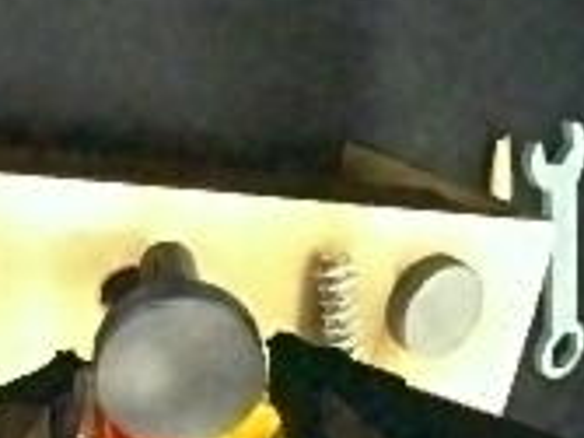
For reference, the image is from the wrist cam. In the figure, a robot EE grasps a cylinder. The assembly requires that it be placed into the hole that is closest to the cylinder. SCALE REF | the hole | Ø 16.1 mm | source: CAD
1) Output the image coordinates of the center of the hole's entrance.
(129, 295)
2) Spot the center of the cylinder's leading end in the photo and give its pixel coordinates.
(167, 266)
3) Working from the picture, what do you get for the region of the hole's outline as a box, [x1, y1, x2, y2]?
[99, 266, 159, 324]
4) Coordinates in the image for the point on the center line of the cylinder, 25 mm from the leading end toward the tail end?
(172, 310)
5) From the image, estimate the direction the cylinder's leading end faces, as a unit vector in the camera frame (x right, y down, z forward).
[-0.02, -0.30, 0.96]
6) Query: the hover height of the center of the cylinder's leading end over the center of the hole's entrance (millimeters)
11.3
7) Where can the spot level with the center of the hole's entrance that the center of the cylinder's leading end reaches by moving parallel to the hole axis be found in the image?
(154, 251)
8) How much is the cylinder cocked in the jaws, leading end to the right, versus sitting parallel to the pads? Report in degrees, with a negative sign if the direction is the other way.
-0.4
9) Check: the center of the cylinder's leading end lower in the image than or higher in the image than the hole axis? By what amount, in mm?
11.5 mm higher
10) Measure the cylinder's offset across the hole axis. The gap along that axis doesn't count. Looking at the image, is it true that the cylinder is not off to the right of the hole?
No
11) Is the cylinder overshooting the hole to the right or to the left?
right
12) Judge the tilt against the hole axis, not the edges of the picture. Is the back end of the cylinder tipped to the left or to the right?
left
